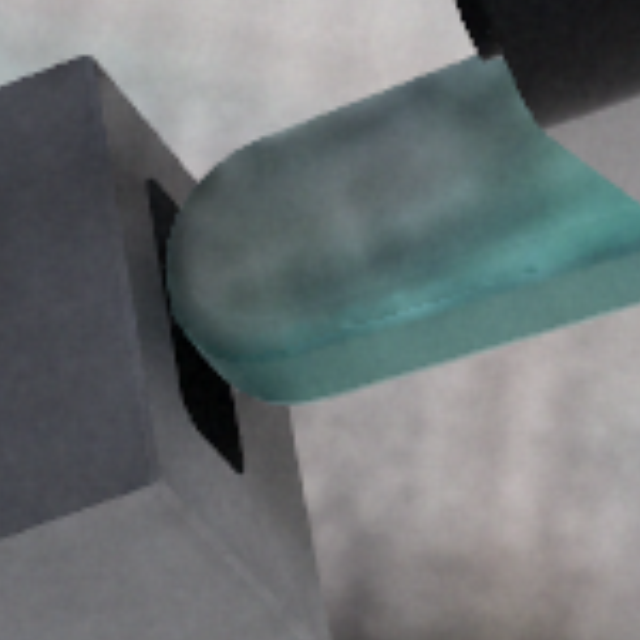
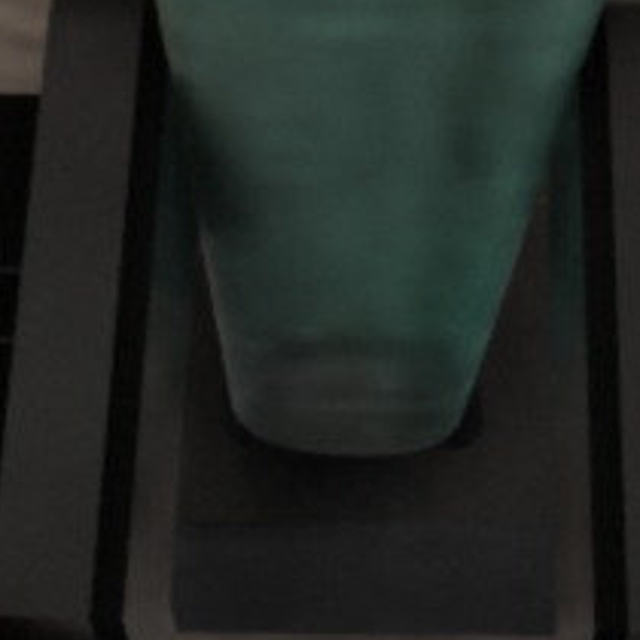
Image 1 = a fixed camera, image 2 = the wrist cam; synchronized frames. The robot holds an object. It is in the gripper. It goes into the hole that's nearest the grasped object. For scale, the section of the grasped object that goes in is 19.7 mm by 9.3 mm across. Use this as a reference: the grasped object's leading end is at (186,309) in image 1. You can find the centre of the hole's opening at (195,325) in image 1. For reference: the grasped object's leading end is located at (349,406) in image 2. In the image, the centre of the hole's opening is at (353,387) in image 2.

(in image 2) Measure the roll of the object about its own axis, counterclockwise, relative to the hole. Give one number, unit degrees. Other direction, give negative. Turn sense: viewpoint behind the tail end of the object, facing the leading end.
-1

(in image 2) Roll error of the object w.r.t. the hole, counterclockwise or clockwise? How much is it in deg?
1° clockwise

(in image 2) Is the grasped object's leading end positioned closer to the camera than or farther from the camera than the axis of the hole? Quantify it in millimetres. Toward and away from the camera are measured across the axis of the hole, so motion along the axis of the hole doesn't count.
1.7 mm closer

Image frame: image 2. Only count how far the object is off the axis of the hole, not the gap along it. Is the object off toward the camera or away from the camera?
toward the camera

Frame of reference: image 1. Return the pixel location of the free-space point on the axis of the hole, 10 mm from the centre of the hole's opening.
(330,275)

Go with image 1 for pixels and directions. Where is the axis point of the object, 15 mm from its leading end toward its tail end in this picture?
(390,238)

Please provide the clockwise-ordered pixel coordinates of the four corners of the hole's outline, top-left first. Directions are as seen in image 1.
(142,165), (206,239), (248,485), (184,416)

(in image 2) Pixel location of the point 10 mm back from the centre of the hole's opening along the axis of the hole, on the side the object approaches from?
(354,342)

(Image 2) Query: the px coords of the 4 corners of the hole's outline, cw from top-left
(225,326), (482,328), (483,450), (221,447)

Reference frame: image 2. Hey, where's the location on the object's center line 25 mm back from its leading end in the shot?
(357,287)

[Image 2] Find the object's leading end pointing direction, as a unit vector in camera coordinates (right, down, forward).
[-0.03, 0.34, 0.94]

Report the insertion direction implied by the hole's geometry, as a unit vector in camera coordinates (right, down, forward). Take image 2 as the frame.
[-0.01, 0.34, 0.94]

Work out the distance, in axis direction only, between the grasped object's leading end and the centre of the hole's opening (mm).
0.1

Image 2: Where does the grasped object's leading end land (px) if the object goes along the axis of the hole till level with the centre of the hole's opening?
(349,407)

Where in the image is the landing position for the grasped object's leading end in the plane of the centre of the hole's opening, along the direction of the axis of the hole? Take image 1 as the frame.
(184,310)
